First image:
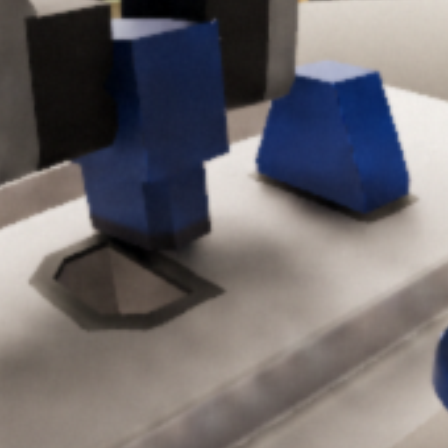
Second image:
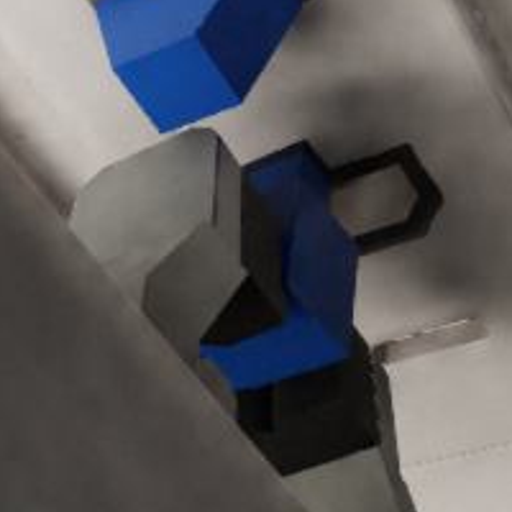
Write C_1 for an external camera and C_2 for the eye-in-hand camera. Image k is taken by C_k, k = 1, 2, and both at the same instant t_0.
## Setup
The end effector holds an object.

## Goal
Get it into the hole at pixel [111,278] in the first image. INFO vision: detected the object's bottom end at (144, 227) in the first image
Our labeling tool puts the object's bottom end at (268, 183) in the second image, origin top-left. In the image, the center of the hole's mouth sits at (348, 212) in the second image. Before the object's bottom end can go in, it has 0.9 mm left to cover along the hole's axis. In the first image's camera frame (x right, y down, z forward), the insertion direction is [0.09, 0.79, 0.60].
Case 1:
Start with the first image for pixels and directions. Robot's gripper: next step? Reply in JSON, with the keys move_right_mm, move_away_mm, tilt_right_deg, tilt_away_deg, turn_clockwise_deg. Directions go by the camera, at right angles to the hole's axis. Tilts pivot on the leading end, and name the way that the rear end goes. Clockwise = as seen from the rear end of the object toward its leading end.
{"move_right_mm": -5.0, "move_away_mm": -10.3, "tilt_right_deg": 0, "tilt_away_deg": -2, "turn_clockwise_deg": 0}
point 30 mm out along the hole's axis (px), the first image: (70, 21)
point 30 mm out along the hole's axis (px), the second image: (340, 411)
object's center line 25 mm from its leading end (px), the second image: (238, 343)
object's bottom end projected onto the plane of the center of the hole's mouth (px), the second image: (268, 179)
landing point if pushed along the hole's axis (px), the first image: (145, 234)
